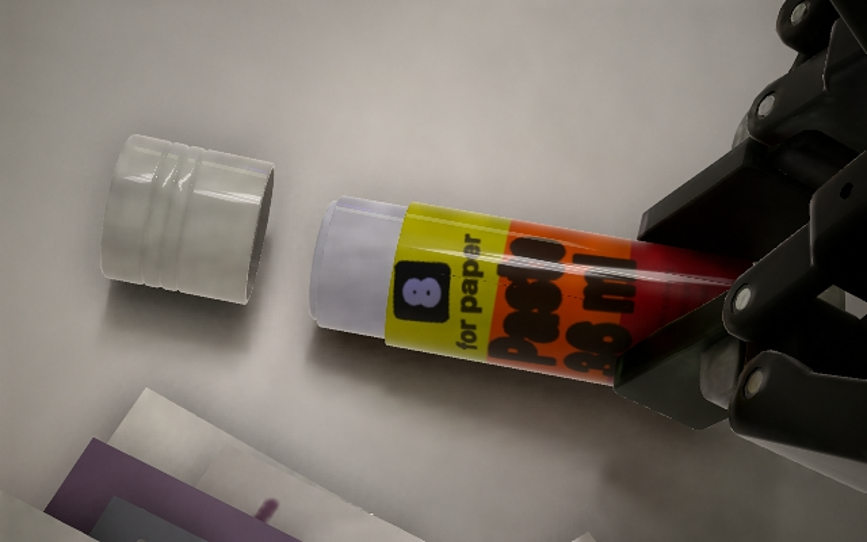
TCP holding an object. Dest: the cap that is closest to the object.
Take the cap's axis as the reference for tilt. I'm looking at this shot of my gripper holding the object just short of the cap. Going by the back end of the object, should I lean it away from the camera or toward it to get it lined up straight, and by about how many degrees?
Away from the camera, 7°
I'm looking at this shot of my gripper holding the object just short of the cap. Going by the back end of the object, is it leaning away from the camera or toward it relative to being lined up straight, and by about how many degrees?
Toward the camera, 7°
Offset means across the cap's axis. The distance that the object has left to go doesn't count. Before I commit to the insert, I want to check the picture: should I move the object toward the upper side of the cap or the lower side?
Move it toward the upper side in the picture.
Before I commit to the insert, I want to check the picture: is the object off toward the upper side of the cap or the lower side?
It's off toward the lower side in the picture.
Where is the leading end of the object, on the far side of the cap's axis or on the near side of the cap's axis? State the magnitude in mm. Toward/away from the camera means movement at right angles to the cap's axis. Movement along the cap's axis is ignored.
Unclear from this view: somewhere between 5.0 mm to the near side and 11.0 mm to the far side. I'd look again from closer, or from another side.
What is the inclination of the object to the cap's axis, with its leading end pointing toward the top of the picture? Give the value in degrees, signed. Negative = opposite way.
-1
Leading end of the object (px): (321, 259)
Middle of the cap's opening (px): (260, 233)
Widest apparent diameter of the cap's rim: 134 px
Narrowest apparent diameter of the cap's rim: 10 px
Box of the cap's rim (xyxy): [245, 168, 274, 299]
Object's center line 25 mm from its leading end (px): (443, 281)
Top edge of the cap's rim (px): (273, 167)
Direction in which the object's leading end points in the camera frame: [-0.98, -0.17, 0.08]
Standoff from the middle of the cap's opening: 13.0 mm
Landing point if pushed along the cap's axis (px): (258, 246)
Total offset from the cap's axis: 2.7 mm
